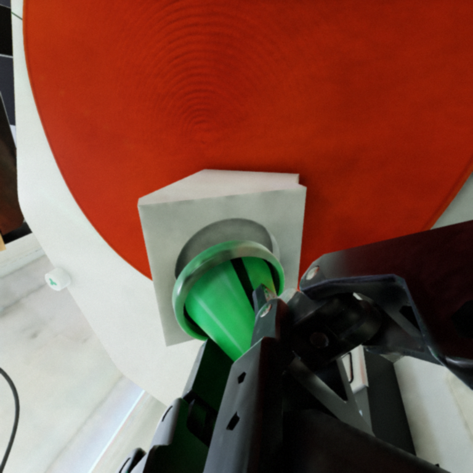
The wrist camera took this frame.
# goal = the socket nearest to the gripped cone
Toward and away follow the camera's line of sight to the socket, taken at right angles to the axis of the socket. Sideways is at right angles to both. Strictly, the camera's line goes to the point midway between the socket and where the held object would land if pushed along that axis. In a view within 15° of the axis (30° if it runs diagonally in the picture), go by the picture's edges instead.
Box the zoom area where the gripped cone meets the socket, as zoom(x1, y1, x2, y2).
zoom(70, 130, 300, 360)
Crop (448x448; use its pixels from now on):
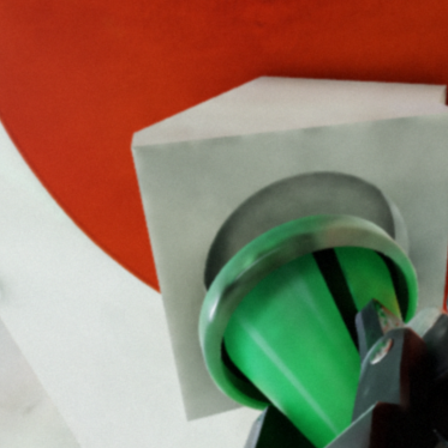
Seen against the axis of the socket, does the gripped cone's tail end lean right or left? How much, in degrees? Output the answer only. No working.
Right, 2 degrees
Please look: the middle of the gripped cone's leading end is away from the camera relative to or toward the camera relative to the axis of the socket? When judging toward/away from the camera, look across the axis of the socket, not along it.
Away
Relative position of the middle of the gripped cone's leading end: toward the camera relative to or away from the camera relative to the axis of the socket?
Away
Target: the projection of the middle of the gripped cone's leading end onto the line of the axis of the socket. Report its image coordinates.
(321, 286)
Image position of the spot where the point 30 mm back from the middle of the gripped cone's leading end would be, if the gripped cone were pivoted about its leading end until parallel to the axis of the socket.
(340, 372)
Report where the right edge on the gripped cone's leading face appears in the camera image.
(401, 255)
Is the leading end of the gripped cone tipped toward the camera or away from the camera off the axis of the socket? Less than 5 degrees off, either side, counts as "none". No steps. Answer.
Toward
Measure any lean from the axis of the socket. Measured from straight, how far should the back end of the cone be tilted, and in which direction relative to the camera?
6°, toward the camera
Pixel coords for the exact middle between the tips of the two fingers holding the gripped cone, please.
(344, 383)
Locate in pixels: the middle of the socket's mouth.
(312, 271)
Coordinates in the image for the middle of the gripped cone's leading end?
(309, 308)
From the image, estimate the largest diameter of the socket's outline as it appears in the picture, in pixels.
214 px
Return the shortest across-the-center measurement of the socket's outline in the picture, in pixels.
175 px
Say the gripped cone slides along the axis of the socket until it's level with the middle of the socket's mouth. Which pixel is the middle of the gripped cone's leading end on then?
(301, 292)
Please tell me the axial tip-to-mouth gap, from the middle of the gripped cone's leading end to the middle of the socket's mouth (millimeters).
9.6 mm
